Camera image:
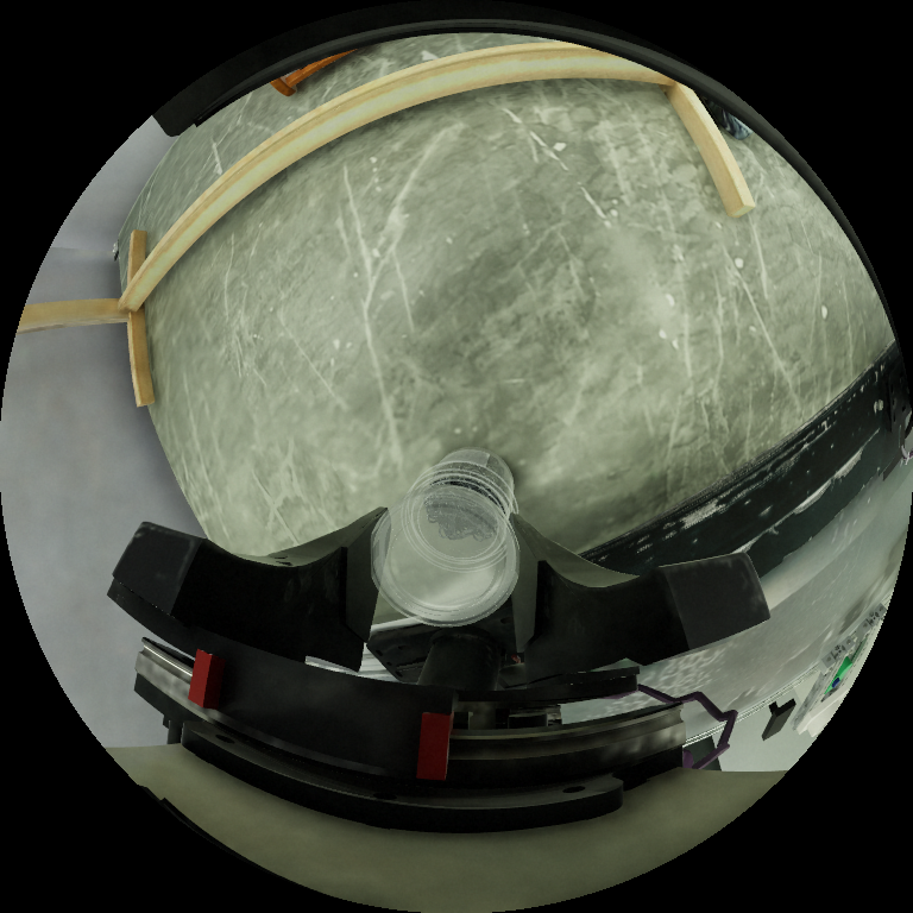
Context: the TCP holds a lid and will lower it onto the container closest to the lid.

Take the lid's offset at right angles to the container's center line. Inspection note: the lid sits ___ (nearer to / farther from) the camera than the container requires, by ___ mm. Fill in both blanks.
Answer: Nearer to, 2.8 mm
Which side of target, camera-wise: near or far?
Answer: Near.
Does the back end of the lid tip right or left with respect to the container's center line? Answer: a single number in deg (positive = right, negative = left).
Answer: +4.7
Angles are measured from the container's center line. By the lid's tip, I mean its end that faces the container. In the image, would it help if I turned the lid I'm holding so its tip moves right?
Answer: Yes
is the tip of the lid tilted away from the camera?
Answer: yes
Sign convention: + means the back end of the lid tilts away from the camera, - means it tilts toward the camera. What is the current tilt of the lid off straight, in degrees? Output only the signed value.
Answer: -13.3
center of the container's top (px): (457, 525)
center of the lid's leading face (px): (445, 553)
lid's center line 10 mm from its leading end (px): (443, 563)
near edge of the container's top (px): (473, 483)
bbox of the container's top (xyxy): [410, 479, 506, 565]
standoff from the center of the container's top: 28.9 mm
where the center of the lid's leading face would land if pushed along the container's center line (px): (458, 520)
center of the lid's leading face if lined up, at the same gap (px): (443, 558)
